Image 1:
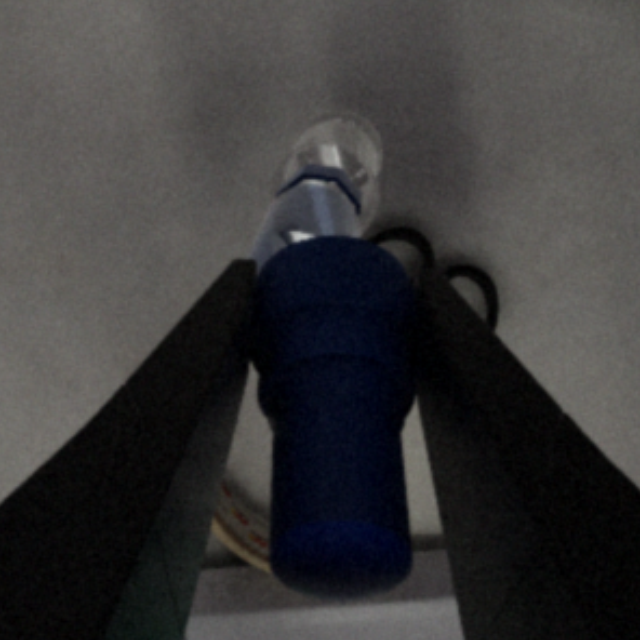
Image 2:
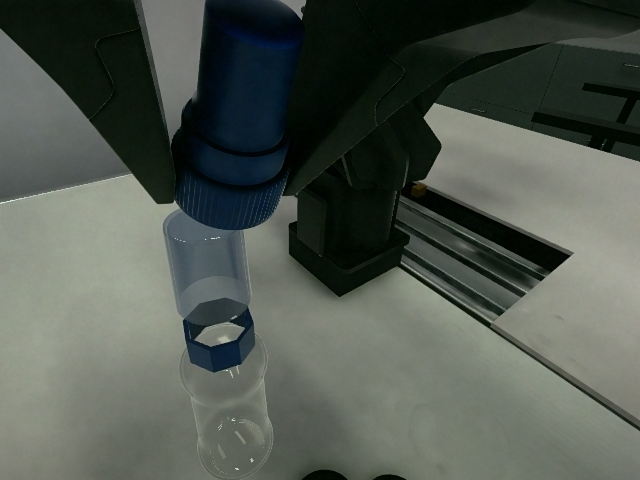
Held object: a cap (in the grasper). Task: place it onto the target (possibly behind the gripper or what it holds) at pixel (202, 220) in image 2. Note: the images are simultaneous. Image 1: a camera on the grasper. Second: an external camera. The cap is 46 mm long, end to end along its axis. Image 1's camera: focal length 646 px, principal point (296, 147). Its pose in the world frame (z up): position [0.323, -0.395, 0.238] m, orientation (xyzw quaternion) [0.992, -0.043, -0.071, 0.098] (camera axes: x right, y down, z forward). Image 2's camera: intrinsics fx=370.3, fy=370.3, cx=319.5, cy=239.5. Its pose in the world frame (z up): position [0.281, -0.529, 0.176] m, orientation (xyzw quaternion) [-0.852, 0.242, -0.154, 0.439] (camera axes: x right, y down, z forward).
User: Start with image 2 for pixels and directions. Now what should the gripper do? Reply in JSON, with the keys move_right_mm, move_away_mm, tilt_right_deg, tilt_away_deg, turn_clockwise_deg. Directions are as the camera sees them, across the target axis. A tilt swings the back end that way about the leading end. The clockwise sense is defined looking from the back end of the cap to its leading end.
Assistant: {"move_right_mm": -7.3, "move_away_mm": -2.3, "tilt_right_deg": -10, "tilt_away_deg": 21, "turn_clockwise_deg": 0}
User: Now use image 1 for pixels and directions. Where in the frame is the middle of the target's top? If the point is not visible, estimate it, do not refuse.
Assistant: (295, 278)
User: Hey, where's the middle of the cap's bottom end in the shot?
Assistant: (332, 293)
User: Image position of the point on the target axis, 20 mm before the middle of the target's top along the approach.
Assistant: (279, 328)
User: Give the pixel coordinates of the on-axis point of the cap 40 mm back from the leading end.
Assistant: (339, 527)
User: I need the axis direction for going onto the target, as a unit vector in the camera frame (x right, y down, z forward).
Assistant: [0.13, -0.20, 0.97]
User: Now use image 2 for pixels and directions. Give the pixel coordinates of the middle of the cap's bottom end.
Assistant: (227, 188)
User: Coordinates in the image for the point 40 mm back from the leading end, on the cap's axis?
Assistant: (252, 39)
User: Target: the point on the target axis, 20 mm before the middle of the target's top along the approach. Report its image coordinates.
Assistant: (191, 147)
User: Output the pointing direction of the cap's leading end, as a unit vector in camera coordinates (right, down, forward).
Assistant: [-0.31, 0.58, 0.76]
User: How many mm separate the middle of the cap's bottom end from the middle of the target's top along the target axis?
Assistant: 7.4 mm
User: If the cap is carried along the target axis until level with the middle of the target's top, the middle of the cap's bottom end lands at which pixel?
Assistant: (229, 212)
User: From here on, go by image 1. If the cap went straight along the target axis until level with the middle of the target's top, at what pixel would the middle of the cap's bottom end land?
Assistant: (335, 276)
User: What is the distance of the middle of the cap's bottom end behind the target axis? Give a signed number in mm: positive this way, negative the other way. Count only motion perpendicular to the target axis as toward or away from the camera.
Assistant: -2.5
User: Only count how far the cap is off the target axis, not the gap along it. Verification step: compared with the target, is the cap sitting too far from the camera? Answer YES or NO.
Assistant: NO
